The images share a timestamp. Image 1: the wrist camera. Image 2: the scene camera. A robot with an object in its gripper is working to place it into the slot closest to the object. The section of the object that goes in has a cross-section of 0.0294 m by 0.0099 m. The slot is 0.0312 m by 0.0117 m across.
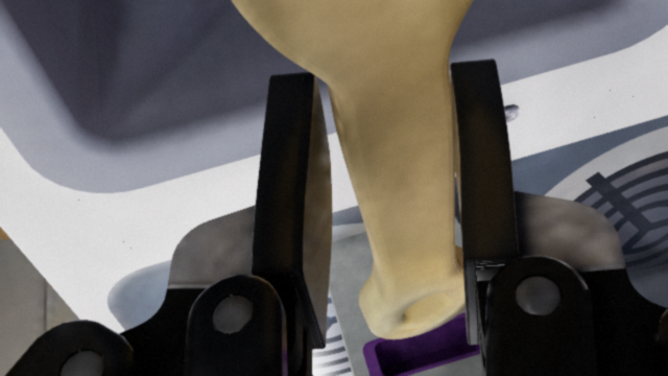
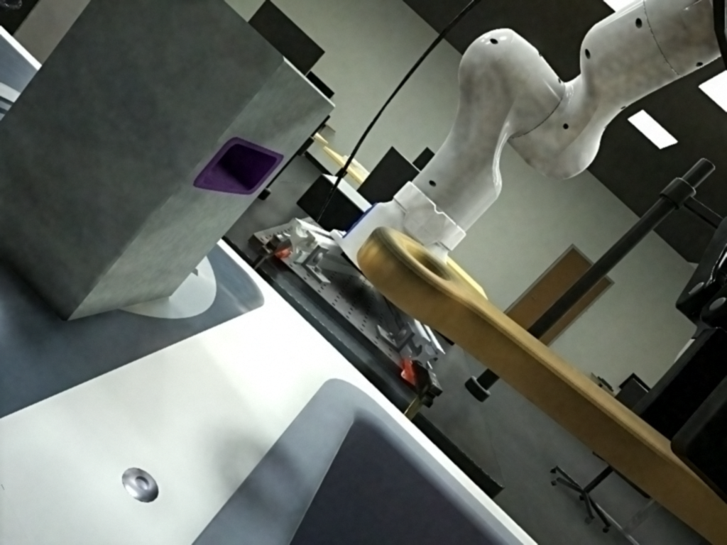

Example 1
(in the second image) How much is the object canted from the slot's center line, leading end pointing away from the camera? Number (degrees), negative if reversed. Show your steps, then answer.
If it were straight, the object would be seen about 84° from end-on
It's seen about 85° from end-on
Its back end leans 85 - 84 = 1° further from the camera, so its leading end points nearer to the camera
Answer: -1
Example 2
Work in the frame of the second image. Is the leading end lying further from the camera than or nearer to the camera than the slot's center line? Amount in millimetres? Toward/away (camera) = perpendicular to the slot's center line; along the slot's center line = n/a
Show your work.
The second image: leading end at (366, 239), slot at (243, 169)
The first image: leading end at (423, 317), slot at (428, 345)
Let g be the gap along the axis, d the offset away from the second image's camera, and s the offset downward in the second image
s ≈ -8.3 mm
In the second image it looks 31.2 mm out along the axis: 0.95 g + 0.32 d + 0.01 s = 31.2
In the first image it looks -0.3 mm across the axis (right is positive): -1.0 d - 0.05 s = -0.3
Solving: g = 32.7 mm, d = 0.7 mm
Answer: further, 0.7 mm
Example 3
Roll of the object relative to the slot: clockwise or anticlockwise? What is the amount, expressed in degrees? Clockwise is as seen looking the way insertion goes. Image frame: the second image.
anticlockwise, 6 deg
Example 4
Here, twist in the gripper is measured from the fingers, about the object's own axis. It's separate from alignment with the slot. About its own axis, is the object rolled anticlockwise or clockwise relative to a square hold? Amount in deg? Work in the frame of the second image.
anticlockwise, 21 deg
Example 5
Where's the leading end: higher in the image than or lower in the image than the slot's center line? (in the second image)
higher
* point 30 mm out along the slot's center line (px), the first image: (421, 294)
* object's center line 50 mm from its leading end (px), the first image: (408, 216)
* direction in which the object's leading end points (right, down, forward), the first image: [0.15, 0.55, 0.82]
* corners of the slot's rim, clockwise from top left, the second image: (234, 142), (279, 158), (250, 191), (199, 183)
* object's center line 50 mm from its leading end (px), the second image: (534, 374)
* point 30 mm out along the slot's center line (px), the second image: (333, 256)
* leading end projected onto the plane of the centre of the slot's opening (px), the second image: (268, 145)
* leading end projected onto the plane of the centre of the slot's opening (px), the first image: (430, 372)
